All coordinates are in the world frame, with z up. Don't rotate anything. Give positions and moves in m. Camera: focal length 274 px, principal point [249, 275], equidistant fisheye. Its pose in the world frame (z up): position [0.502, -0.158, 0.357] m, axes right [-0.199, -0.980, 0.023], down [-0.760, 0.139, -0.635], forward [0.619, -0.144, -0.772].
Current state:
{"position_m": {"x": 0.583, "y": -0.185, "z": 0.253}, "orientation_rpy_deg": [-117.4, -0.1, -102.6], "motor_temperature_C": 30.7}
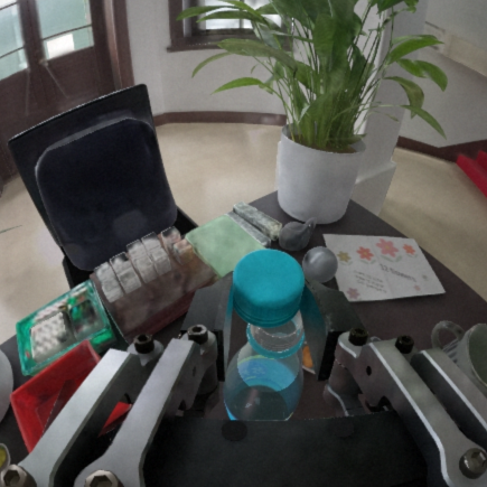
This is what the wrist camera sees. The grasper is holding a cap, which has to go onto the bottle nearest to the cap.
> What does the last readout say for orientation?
[-117.4, -0.1, -102.6]
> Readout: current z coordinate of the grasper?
0.253 m
